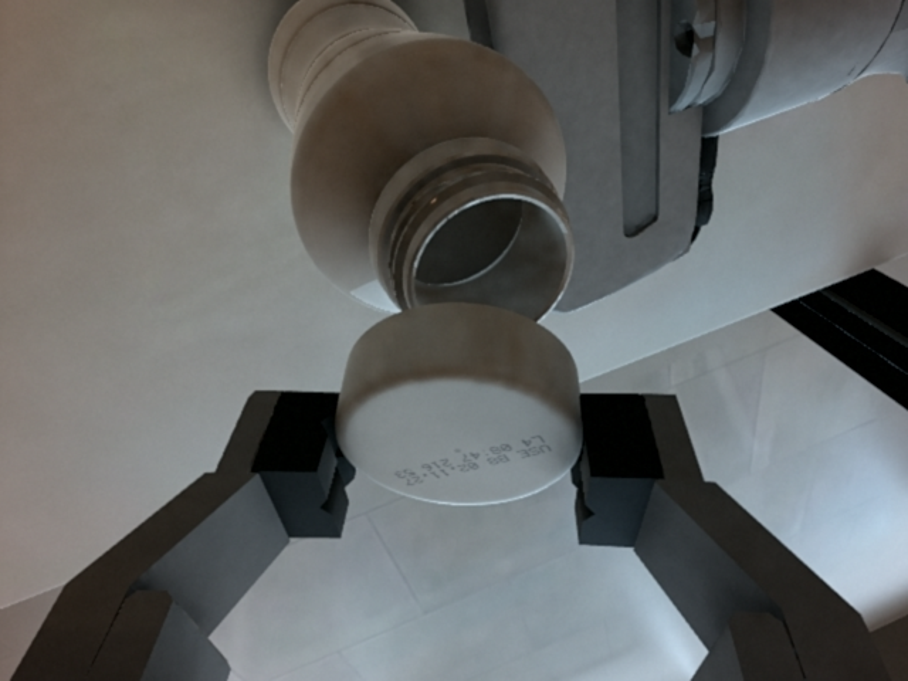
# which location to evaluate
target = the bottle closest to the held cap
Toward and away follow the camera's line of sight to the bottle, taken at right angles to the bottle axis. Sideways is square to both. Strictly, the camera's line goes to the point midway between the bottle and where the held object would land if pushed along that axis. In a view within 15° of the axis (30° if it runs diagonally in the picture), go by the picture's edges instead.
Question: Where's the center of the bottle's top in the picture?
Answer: (493, 276)

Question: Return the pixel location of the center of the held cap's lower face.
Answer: (461, 384)

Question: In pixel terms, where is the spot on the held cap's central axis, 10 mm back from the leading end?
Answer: (458, 434)

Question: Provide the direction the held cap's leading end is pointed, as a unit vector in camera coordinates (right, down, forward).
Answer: [0.06, -0.73, 0.68]

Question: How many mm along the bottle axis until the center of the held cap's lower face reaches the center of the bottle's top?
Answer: 16 mm

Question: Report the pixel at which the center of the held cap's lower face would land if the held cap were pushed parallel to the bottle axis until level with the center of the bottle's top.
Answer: (435, 331)

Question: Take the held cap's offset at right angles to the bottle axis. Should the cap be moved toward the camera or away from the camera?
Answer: toward the camera

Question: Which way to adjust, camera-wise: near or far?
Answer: Near.

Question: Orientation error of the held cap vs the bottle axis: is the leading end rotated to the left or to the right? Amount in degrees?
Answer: Right, 22.8°

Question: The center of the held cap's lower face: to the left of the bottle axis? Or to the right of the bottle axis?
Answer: Left

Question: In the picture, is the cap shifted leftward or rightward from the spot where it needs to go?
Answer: It's shifted leftward.

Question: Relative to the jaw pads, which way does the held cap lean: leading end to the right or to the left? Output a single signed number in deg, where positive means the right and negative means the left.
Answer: 0.0
